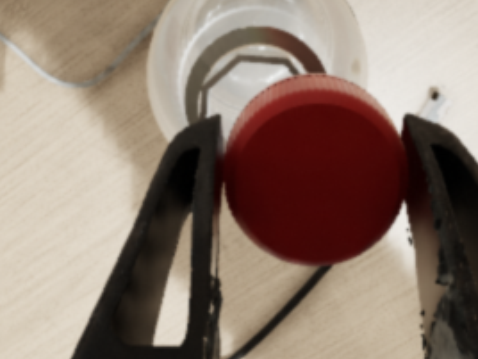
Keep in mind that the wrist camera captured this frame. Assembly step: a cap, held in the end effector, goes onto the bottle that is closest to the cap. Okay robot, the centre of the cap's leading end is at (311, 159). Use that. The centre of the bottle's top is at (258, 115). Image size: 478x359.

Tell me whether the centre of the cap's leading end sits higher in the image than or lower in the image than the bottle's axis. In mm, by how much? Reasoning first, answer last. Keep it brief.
Leading end at (311, 159), bottle at (258, 115)
Gap along the axis ≈ 18.7 mm
Pushed straight on, it lands at (304, 136)
Its miss has a component of 20.9 px toward the bottom of the picture
Scale that way ≈ 4.82 px/mm
Offset = 20.9 / 4.82 = 4.3 mm
Answer: Lower, 4.3 mm
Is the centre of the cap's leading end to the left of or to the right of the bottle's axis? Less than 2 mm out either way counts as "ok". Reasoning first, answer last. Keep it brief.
Leading end at (311, 159), bottle at (258, 115)
Gap along the axis ≈ 18.7 mm
Pushed straight on, it lands at (304, 136)
Its miss has a component of 46.8 px to the right
Scale that way ≈ 4.86 px/mm
Offset = 46.8 / 4.86 = 9.6 mm
Answer: Right
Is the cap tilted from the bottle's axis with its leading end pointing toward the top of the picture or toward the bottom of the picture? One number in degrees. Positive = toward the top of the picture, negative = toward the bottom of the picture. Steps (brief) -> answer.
Leading end at (311, 159)
10 mm back along its center line: (314, 173)
If it were straight, that would be at (315, 173)
The difference has a component of 0.2 px toward the bottom of the picture
At about 5.77 px/mm, that's 0.2 / 5.77 = 0.0 mm
Its tail end leans asin(0.0 / 10) = 0° that way
Answer: 0
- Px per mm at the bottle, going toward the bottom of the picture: 4.9
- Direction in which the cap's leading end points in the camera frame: [0.05, -0.35, 0.94]
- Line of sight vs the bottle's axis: 11°
